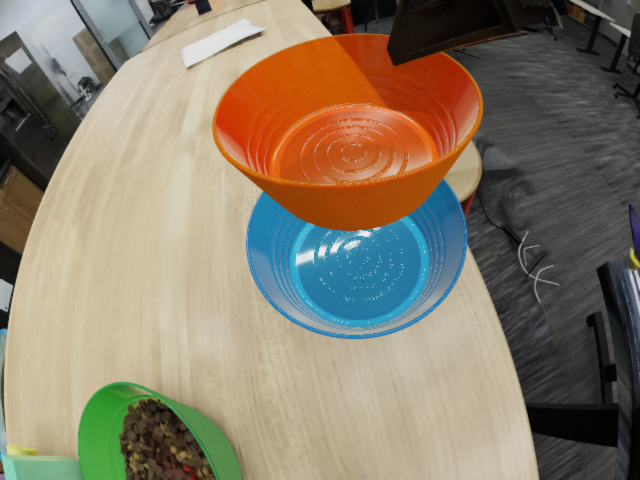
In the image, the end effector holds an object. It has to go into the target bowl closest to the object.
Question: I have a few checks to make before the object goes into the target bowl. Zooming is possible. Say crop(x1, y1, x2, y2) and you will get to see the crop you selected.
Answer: crop(180, 0, 550, 370)
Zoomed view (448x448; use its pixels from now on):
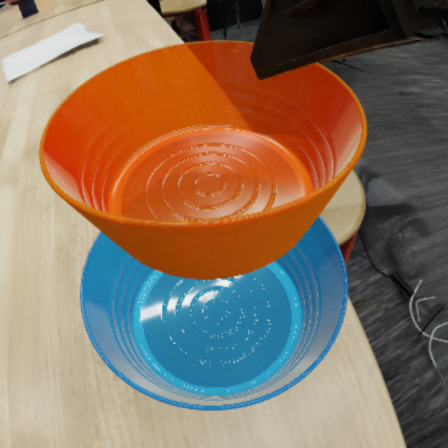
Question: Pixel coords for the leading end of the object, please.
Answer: (209, 189)
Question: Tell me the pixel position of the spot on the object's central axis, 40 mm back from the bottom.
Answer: (200, 117)
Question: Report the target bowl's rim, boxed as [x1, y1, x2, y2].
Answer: [83, 175, 343, 402]
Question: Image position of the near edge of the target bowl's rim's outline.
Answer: (221, 405)
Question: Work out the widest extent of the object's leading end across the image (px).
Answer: 205 px
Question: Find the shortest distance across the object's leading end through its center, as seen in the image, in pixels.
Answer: 151 px
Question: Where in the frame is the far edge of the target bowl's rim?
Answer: (202, 175)
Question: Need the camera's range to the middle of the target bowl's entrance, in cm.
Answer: 14.6 cm
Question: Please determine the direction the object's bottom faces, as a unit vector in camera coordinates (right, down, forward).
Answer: [0.17, 0.46, 0.87]
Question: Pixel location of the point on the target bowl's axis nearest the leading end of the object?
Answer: (209, 250)
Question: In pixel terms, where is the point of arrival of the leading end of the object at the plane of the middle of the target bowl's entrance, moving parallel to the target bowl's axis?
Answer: (211, 208)
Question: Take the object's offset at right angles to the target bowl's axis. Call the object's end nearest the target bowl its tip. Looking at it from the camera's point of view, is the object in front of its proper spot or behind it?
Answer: behind
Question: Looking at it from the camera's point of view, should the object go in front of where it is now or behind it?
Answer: front
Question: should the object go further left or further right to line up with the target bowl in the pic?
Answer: further left
